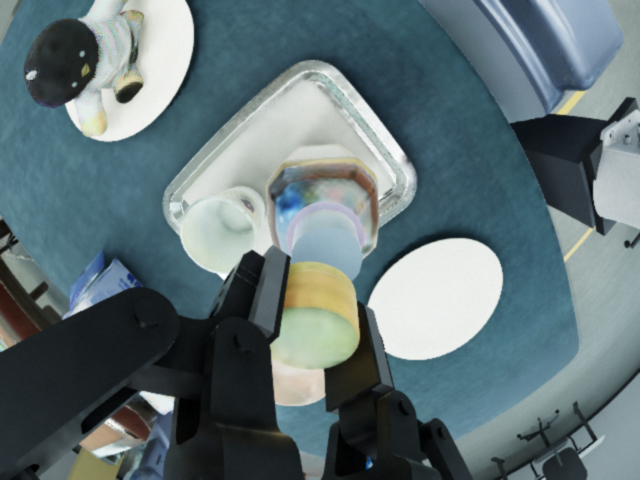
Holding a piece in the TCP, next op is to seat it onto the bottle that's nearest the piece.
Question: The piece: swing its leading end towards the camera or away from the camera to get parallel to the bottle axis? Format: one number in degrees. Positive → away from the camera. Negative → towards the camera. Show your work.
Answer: If it were straight, the piece would be seen about 36° from end-on
It's seen about 42° from end-on
Its rear end leans 42 - 36 = 6° away from the camera, so its leading end points towards the camera
Answer: 6
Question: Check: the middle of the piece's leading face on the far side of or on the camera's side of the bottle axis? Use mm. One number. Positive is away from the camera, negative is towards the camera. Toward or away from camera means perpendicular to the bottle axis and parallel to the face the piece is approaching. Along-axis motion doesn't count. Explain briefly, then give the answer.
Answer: Leading end at [310, 298], bottle at [327, 260]
Gap along the axis ≈ 10.3 mm
Pushed straight on, it lands at [310, 282]
Its miss has a component of 21.6 px away from the camera
Scale that way ≈ 2.28 px/mm
Offset = 21.6 / 2.28 = 9.5 mm
Answer: 9.5
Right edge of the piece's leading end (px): [355, 298]
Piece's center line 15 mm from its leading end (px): [308, 329]
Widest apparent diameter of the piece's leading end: 90 px
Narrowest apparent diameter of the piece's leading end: 67 px
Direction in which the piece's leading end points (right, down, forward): [0.02, -0.50, 0.86]
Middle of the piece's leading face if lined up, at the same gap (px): [327, 275]
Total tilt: 6°
